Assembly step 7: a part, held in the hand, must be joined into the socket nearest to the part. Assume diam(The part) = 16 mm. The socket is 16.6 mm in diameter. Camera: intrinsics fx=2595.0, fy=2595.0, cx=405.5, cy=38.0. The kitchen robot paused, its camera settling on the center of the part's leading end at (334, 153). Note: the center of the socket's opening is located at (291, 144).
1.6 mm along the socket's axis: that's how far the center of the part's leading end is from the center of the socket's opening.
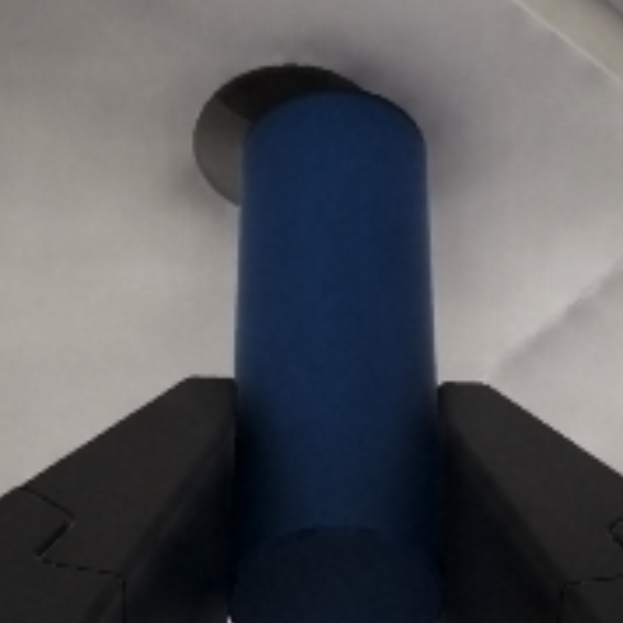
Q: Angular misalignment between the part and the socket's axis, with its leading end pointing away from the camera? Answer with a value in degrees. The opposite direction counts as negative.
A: -4
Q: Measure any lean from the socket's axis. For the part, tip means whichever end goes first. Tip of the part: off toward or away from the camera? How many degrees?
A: Toward, 4°
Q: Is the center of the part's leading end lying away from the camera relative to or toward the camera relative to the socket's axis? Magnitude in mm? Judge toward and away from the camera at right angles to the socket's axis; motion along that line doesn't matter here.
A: 0.3 mm toward
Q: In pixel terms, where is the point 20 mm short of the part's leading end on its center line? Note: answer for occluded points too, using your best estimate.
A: (334, 319)
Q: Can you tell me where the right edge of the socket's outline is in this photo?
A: (388, 145)
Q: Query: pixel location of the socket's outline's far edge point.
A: (290, 220)
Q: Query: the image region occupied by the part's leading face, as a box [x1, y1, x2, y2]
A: [242, 83, 426, 220]
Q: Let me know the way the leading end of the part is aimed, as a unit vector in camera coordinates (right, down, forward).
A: [-0.02, -0.63, 0.77]
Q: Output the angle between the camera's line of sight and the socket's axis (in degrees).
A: 37
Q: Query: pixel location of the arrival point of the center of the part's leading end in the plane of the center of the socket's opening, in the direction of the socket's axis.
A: (334, 142)
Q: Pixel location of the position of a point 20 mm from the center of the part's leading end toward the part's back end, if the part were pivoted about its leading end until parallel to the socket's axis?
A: (334, 305)
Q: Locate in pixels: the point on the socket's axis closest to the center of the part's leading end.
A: (290, 156)
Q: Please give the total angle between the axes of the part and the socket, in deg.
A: 4
